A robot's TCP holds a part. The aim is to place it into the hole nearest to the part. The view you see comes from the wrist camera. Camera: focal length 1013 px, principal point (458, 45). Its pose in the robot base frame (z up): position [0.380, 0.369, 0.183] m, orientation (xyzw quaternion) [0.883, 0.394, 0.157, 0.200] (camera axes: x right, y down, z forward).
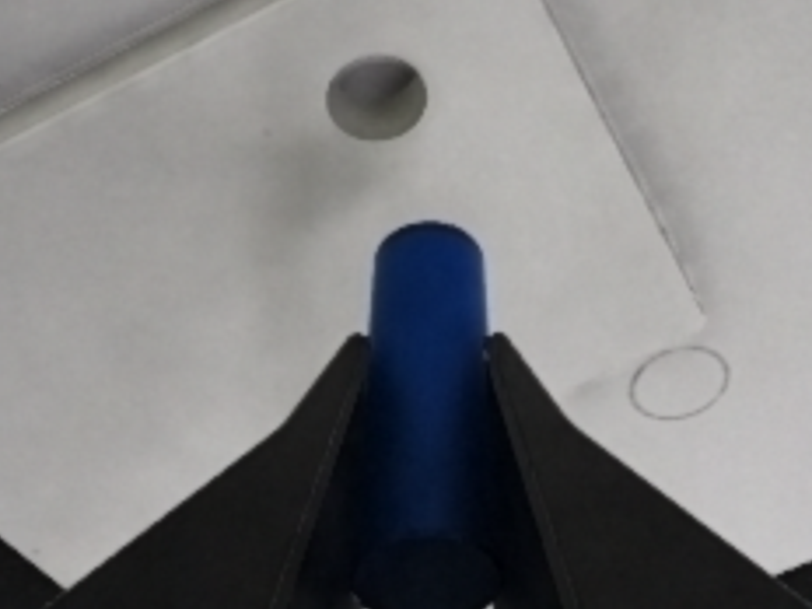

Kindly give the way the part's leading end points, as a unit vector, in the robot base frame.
[0.06, 0.07, -1.00]

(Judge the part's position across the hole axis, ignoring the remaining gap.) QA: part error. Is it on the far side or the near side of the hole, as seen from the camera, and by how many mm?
Far side, 9.1 mm

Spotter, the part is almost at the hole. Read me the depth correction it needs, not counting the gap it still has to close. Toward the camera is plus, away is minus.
+9.1 mm

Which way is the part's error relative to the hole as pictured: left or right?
Right

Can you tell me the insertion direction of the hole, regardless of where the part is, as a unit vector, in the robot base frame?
[0.00, 0.00, -1.00]

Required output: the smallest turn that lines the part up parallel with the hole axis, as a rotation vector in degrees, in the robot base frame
[-4, 4, 0]

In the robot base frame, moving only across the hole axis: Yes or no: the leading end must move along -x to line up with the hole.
Yes

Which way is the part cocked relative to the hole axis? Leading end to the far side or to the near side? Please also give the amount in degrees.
Far side, 1°

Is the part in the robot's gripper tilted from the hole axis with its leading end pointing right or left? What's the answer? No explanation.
Right

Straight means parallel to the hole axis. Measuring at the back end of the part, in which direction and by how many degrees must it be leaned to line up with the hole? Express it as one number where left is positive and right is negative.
-5°
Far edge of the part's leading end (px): (433, 304)
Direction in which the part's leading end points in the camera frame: [-0.03, -0.48, 0.88]
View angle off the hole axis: 32°
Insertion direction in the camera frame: [-0.12, -0.48, 0.87]
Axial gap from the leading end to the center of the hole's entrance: 31.7 mm
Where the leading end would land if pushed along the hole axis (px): (411, 141)
